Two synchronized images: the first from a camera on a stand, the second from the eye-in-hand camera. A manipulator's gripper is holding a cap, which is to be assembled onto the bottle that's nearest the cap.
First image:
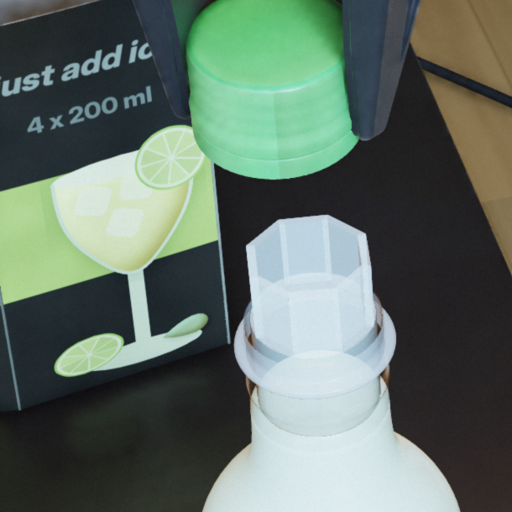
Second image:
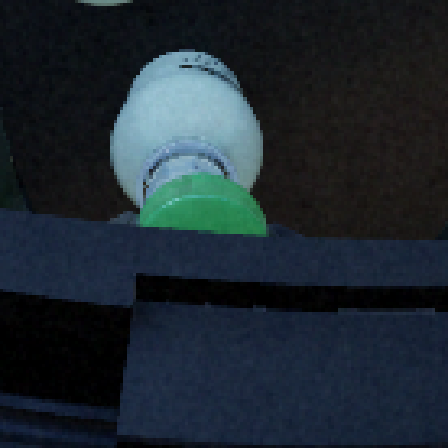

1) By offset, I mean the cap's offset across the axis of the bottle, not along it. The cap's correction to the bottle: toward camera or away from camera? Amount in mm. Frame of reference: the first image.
Away from camera, 2.9 mm.
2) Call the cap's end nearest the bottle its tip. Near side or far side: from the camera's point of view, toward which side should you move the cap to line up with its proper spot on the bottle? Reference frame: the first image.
Far side
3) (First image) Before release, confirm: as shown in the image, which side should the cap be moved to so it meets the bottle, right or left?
Right
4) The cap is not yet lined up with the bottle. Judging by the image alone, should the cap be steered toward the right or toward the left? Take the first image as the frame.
Toward the right
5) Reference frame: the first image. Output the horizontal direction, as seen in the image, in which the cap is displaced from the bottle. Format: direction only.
left
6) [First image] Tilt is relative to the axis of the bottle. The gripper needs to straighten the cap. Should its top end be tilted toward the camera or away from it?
away
